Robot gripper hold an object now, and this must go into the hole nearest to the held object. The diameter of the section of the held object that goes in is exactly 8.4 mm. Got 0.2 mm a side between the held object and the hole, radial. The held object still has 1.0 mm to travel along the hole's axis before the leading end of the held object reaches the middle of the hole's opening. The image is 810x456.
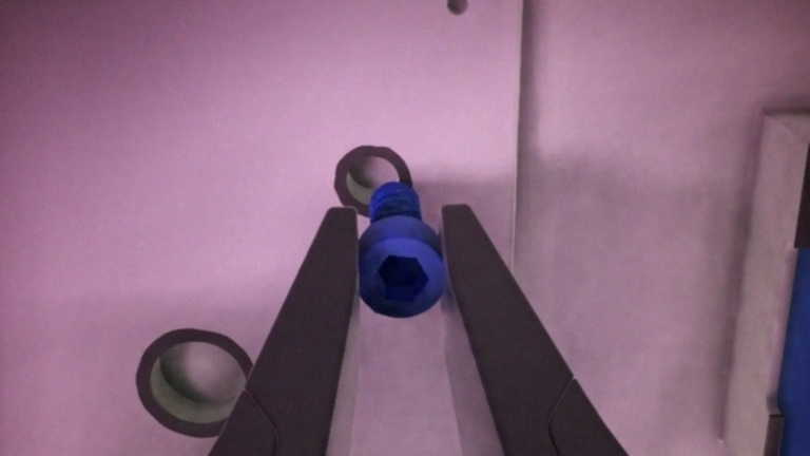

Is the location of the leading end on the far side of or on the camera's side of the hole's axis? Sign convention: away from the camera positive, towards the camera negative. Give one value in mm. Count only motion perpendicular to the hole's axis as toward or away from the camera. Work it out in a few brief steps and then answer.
Leading end at [394, 203], hole at [372, 182]
Gap along the axis ≈ 1.0 mm
Pushed straight in, it lands at [394, 201]
Its miss has a component of 19.4 px away from the camera
Scale that way ≈ 5.7 px/mm
Offset = 19.4 / 5.7 = 3.4 mm
=> 3.4

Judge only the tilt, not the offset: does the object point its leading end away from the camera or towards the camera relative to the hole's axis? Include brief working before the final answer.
Leading end at [394, 203]
20 mm back along its center line: [396, 253]
If it were straight, that would be at [396, 246]
The difference has a component of 7.0 px away from the camera
At about 6.32 px/mm, that's 7.0 / 6.32 = 1.1 mm
Its rear end leans asin(1.1 / 20) = 3° that way, so its leading end points towards the camera
=> Towards

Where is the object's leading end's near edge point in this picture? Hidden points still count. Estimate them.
[394, 179]

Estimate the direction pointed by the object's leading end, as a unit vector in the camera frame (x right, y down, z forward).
[-0.02, -0.40, 0.92]
